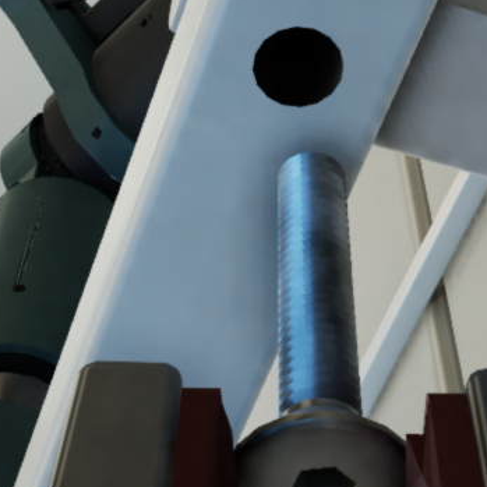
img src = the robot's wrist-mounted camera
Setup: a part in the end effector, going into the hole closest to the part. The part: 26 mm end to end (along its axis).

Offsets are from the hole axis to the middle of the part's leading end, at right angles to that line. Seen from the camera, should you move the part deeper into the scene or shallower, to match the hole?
Shallower
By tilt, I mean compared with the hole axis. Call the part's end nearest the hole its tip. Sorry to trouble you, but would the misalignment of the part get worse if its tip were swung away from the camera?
No
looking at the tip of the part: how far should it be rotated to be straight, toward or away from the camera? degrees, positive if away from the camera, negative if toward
+7°
